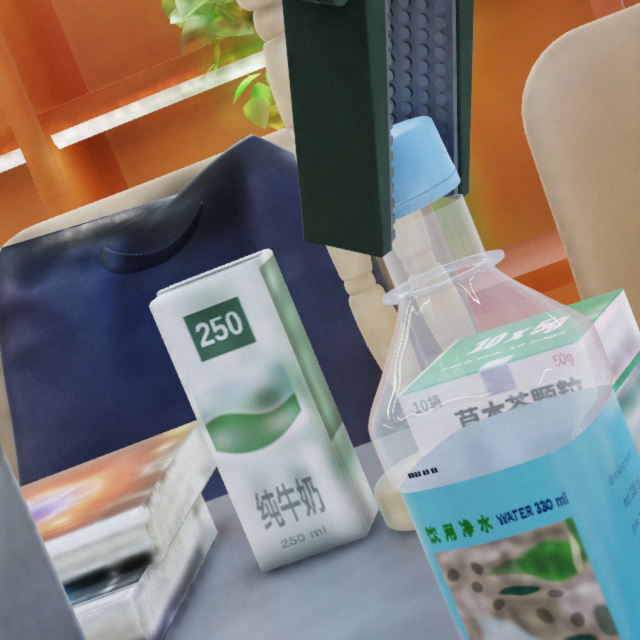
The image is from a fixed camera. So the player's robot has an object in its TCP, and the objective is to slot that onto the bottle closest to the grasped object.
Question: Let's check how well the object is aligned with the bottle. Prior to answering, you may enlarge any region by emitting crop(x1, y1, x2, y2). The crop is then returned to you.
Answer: crop(290, 90, 520, 320)
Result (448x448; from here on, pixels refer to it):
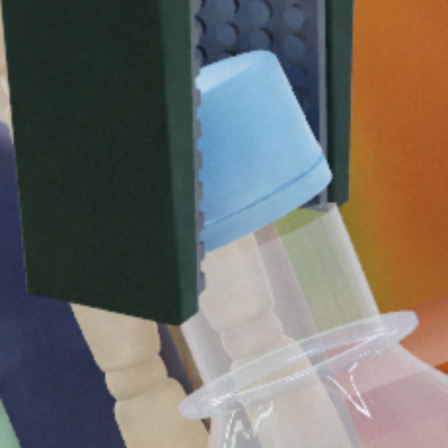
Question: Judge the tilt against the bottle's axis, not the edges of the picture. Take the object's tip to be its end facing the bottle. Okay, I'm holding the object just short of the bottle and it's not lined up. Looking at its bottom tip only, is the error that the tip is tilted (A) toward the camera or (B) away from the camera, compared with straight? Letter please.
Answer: B
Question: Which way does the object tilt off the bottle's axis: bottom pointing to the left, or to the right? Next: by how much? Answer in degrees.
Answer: right, 3 degrees
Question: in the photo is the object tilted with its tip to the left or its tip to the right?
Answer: right
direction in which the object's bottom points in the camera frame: [0.42, 0.89, 0.18]
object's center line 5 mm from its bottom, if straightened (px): [210, 191]
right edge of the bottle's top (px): [415, 310]
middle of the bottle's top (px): [295, 358]
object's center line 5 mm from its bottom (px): [208, 192]
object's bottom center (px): [224, 226]
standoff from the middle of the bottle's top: 19.5 mm
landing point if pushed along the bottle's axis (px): [278, 362]
